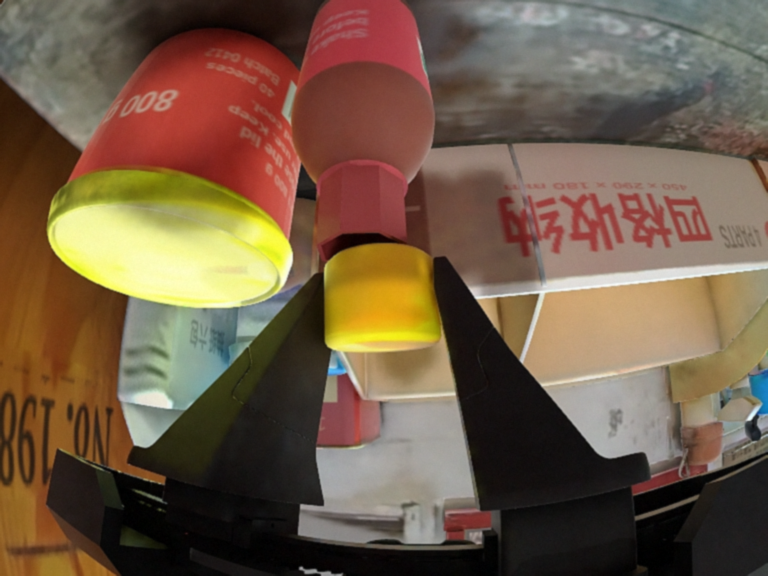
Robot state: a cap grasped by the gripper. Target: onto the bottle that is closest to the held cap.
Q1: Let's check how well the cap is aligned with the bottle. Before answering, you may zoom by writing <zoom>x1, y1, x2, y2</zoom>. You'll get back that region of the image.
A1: <zoom>260, 170, 460, 370</zoom>
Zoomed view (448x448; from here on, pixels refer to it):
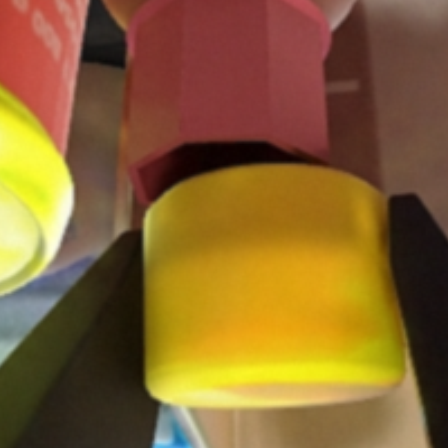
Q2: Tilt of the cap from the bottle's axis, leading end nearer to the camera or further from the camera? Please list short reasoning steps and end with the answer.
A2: If it were straight, the cap would be seen about 66° from end-on
It's seen about 70° from end-on
Its back end leans 70 - 66 = 4° further from the camera, so its leading end points nearer to the camera
Answer: Nearer
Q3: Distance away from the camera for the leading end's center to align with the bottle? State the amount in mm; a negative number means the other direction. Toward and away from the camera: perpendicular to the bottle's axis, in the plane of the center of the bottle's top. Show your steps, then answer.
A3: Leading end at [268, 206], bottle at [228, 183]
Gap along the axis ≈ 2.4 mm
Pushed straight on, it lands at [267, 191]
Its miss has a component of 8.1 px further from the camera
Scale that way ≈ 3.09 px/mm
Offset = 8.1 / 3.09 = 2.6 mm
Answer: -2.6
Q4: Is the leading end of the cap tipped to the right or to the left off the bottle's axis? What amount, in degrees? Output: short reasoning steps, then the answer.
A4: Leading end at [268, 206]
20 mm back along its center line: [274, 349]
If it were straight, that would be at [271, 347]
The difference has a component of 3.0 px to the right
At about 7.62 px/mm, that's 3.0 / 7.62 = 0.4 mm
Its back end leans asin(0.4 / 20) = 1° that way, so its leading end points to the left
Answer: 1° left
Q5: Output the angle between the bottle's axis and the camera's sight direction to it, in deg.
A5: 64
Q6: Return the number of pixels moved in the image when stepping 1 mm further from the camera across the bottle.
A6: 3.2
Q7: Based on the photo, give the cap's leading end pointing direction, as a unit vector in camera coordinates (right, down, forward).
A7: [-0.05, -0.96, 0.28]
